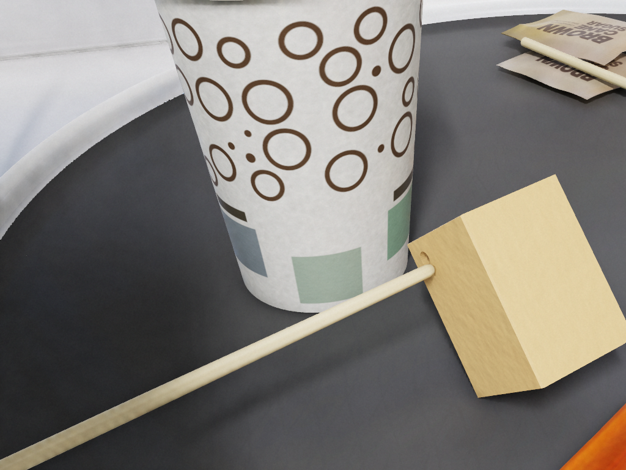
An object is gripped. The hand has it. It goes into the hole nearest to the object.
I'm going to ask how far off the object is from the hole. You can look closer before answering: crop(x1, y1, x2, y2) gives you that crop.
crop(370, 210, 490, 330)
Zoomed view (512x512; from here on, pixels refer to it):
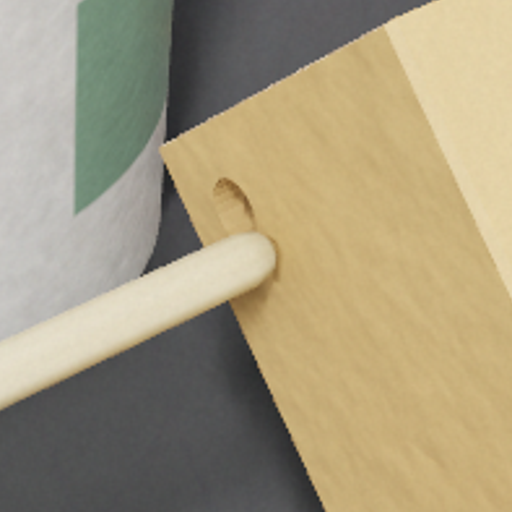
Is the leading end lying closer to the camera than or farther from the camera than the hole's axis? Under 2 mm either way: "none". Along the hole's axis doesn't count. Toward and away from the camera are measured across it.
closer
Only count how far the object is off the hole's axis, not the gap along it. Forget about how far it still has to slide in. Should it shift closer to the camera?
No
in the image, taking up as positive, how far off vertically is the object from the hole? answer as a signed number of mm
-3 mm
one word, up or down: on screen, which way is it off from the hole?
down
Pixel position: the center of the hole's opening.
(235, 211)
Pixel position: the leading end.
(267, 249)
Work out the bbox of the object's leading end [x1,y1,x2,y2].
[251, 225, 283, 274]
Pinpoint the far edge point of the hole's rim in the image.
(219, 218)
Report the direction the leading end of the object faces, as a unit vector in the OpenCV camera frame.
[0.86, -0.37, 0.36]
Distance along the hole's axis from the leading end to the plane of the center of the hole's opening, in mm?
0 mm
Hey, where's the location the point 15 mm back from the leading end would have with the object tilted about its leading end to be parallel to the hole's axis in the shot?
(81, 334)
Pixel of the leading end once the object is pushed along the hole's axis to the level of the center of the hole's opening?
(271, 248)
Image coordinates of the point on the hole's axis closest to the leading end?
(231, 213)
